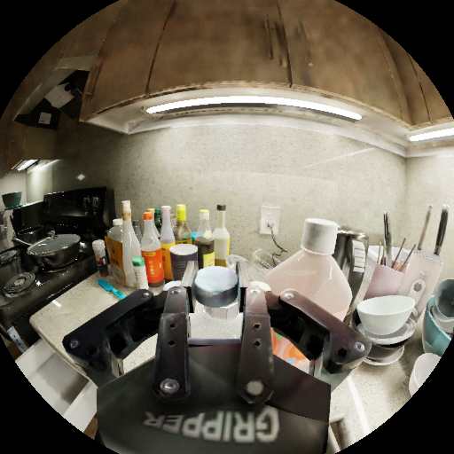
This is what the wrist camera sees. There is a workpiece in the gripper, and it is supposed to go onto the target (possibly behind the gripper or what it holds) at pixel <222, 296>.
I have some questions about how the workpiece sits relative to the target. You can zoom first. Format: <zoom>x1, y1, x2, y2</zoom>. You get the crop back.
<zoom>160, 250, 260, 350</zoom>
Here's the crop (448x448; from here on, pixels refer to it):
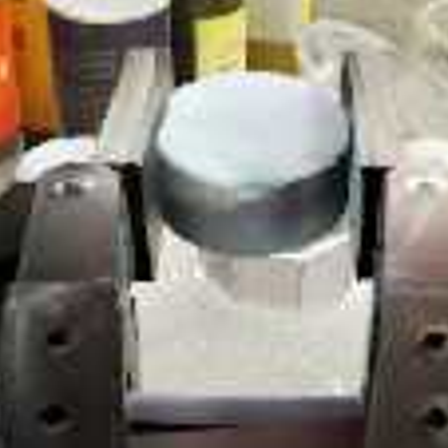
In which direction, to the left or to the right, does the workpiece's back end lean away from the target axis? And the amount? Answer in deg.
0°
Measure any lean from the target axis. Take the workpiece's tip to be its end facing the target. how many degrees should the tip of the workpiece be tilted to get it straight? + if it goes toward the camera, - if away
+5°
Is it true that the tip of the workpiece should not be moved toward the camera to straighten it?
No
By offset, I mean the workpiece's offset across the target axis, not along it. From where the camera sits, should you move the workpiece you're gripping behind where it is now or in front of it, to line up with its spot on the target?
In front
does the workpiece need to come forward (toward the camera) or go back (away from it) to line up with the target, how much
forward, 2.1 mm
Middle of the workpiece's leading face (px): (250, 191)
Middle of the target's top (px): (280, 209)
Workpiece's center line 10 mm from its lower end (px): (250, 143)
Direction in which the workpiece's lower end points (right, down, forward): [-0.03, 0.95, 0.31]
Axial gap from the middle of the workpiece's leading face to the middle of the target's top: 2.1 mm
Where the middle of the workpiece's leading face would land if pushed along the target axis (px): (250, 201)
